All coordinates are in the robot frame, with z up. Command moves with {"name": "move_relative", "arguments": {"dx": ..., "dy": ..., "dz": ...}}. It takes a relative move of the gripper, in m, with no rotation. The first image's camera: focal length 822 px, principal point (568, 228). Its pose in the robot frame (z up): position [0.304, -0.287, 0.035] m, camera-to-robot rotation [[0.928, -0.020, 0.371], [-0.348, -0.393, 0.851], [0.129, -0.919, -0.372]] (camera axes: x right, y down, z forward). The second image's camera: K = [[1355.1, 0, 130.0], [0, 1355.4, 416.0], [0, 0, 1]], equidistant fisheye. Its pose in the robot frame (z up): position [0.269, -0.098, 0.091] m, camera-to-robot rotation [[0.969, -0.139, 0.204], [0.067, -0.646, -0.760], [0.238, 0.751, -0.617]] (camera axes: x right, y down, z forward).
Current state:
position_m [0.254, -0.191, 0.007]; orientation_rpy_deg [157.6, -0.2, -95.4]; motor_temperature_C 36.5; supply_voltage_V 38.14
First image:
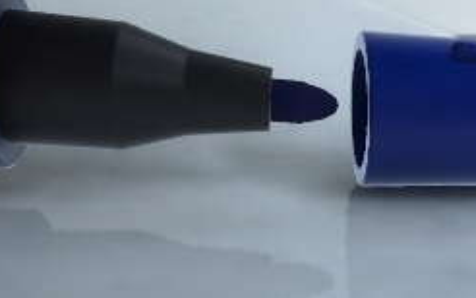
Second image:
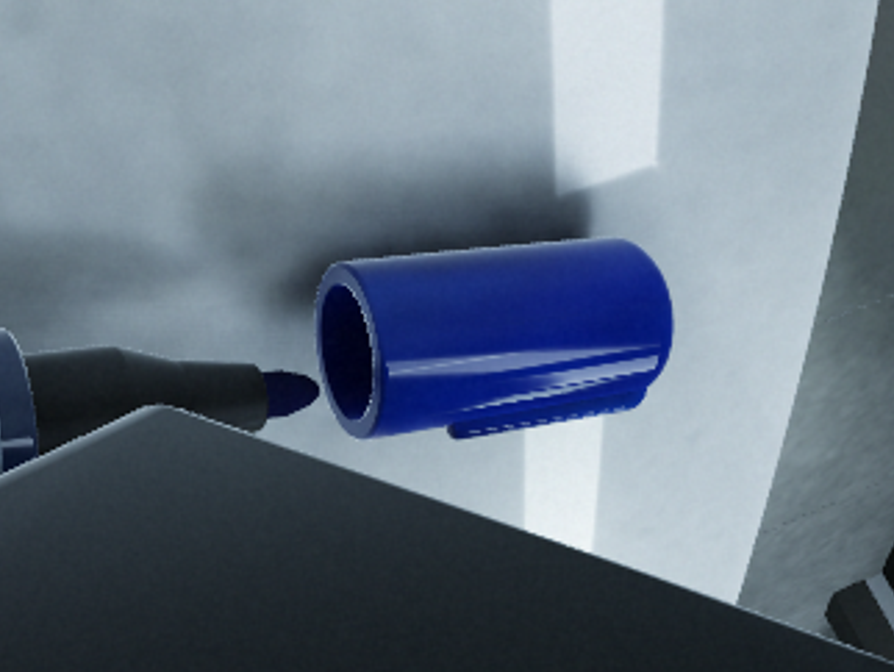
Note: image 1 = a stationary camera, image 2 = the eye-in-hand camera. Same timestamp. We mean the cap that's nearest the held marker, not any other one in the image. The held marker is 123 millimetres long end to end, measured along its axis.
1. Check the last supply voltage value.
38.14 V

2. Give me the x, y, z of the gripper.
[0.254, -0.191, 0.007]
